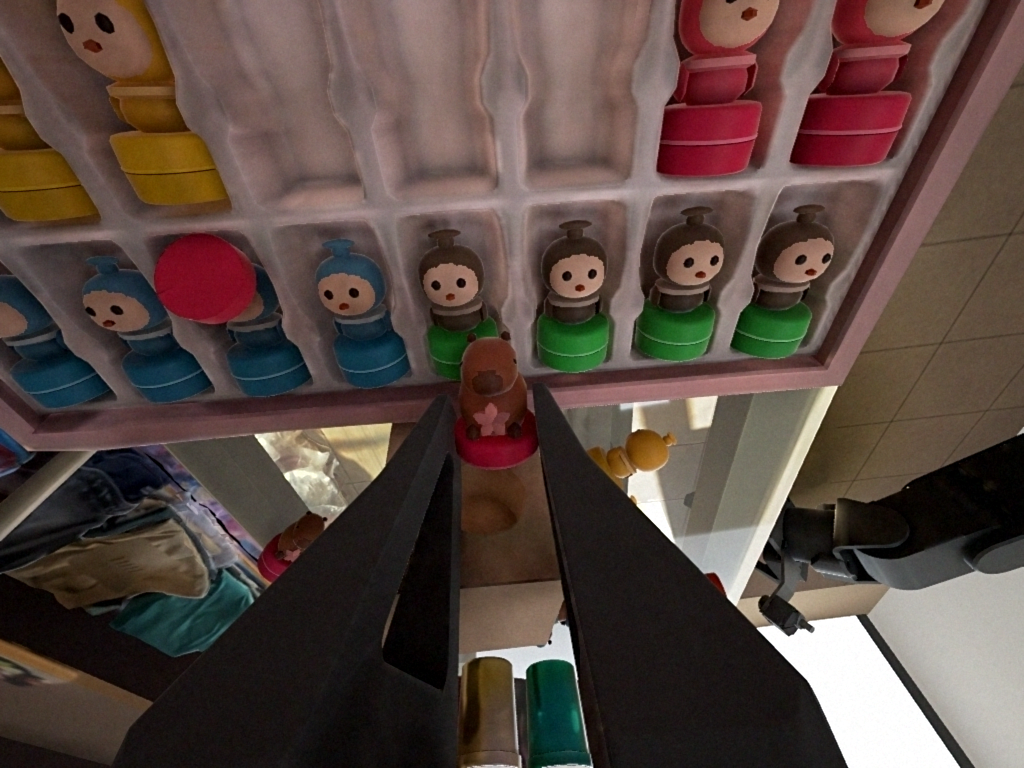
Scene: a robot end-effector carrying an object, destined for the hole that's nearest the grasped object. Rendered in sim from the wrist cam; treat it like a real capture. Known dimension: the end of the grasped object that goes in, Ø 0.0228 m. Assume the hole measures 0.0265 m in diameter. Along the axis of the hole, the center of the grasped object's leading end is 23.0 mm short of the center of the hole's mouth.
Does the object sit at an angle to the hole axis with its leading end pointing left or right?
right
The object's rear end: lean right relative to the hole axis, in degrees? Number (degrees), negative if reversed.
-9
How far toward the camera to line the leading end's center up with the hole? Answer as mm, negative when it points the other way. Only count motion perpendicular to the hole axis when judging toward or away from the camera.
0.3
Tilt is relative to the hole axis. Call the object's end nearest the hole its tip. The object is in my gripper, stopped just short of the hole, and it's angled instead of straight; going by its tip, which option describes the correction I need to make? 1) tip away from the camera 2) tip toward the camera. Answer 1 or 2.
1
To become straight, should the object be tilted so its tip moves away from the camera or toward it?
It should be tilted so its tip moves away from the camera.
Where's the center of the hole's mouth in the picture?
x=483, y=495
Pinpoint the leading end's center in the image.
x=497, y=441
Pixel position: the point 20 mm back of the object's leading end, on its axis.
x=491, y=376
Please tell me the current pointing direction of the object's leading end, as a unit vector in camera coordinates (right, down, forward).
[0.06, 0.87, 0.49]
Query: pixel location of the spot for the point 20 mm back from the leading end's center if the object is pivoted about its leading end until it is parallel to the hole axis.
x=503, y=382
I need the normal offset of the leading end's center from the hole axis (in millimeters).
2.5
